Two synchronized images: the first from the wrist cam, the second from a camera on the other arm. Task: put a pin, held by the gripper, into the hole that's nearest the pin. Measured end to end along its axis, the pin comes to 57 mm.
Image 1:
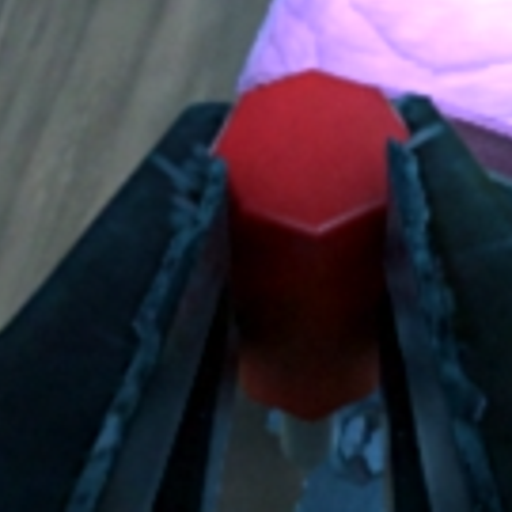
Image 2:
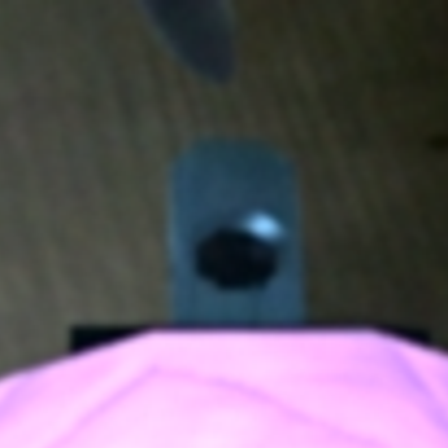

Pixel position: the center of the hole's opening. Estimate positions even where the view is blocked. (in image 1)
[361, 440]
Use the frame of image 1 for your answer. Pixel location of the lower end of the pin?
[307, 463]
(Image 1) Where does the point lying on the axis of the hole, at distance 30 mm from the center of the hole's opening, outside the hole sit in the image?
[241, 389]
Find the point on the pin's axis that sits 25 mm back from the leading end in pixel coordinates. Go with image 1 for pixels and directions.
[309, 348]
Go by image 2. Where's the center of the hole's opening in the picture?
[237, 250]
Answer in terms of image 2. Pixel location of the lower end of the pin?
[222, 71]
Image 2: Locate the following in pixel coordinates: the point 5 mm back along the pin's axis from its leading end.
[204, 38]
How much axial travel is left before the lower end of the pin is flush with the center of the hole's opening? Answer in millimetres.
13.9 mm
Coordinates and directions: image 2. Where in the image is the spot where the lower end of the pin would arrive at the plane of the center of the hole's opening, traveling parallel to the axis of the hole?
[220, 214]
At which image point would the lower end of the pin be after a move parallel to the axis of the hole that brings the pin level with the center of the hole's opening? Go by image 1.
[358, 481]
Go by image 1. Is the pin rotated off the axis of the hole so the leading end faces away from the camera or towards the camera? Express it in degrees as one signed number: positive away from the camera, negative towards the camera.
20
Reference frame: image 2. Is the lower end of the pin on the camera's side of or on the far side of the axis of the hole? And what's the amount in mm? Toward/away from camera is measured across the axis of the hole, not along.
4.0 mm to the far side
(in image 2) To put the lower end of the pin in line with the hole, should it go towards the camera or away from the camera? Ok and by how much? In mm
4.0 mm towards
